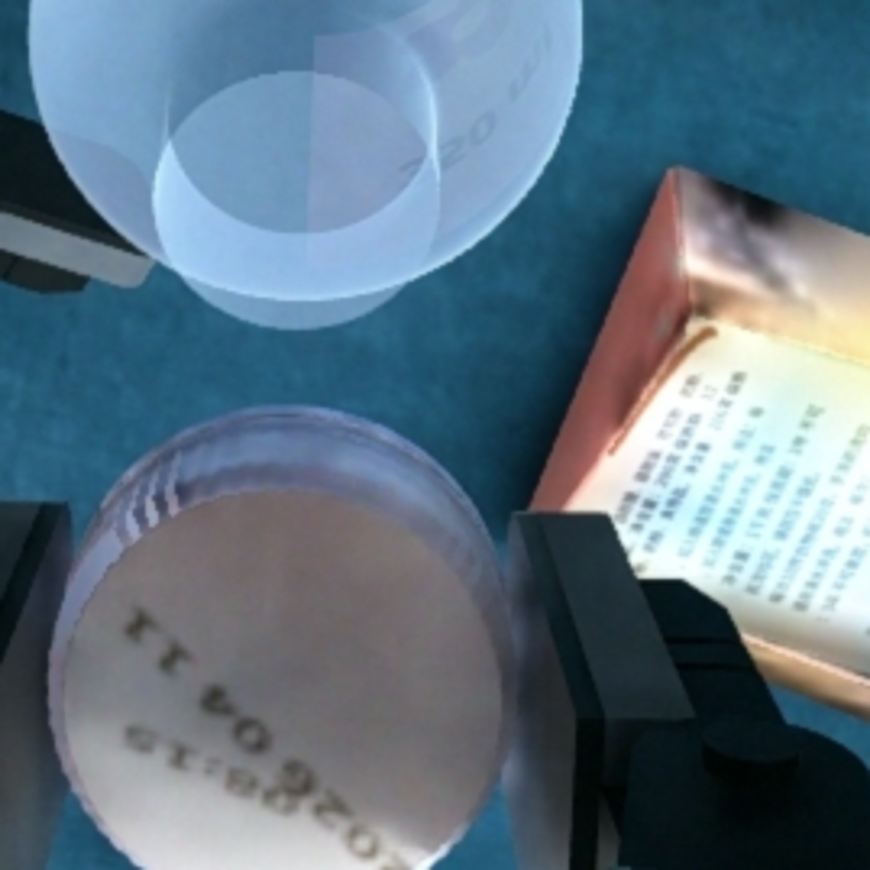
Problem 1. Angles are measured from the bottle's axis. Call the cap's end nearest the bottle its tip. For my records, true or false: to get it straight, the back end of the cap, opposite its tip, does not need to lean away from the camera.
False
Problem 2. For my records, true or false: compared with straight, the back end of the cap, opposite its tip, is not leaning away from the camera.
True
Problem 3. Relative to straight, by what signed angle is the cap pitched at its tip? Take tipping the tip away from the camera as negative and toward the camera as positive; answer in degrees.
-20°
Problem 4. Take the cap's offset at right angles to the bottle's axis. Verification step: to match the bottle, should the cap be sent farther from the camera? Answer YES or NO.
NO
